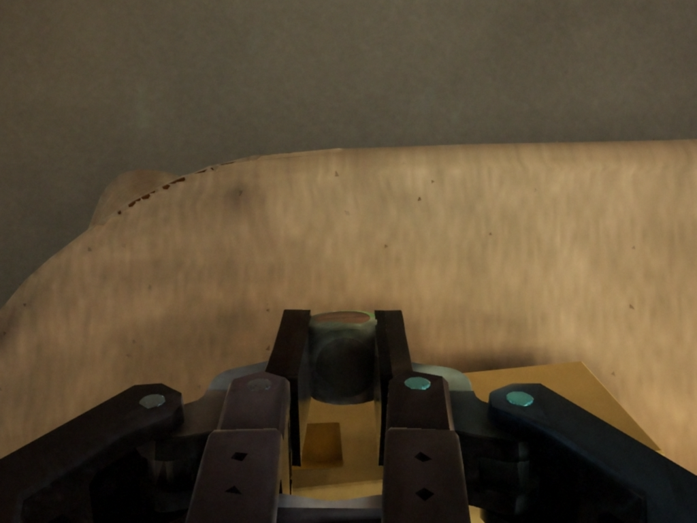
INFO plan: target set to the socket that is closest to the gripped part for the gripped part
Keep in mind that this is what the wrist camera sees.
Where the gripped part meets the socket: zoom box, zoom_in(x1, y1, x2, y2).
zoom_in(170, 163, 530, 523)
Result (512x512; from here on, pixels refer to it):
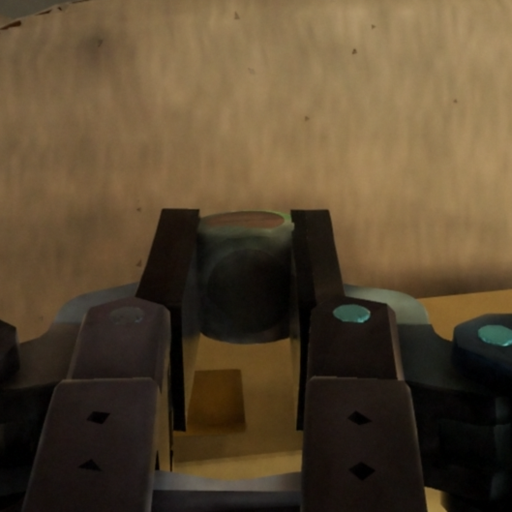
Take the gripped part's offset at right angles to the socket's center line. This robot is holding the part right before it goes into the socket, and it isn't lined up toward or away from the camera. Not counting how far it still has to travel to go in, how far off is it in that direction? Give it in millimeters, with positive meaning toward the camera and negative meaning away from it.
+3.2 mm
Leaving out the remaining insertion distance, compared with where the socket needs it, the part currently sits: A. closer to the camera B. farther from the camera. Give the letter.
A
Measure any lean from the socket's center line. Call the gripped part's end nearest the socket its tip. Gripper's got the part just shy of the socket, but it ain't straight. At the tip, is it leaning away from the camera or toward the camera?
Toward
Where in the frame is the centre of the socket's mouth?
(181, 401)
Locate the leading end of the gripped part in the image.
(251, 327)
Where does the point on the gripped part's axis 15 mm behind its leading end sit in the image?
(243, 243)
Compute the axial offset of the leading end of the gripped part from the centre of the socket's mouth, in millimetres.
14.3 mm
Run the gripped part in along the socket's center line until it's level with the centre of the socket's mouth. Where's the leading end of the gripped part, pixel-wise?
(258, 401)
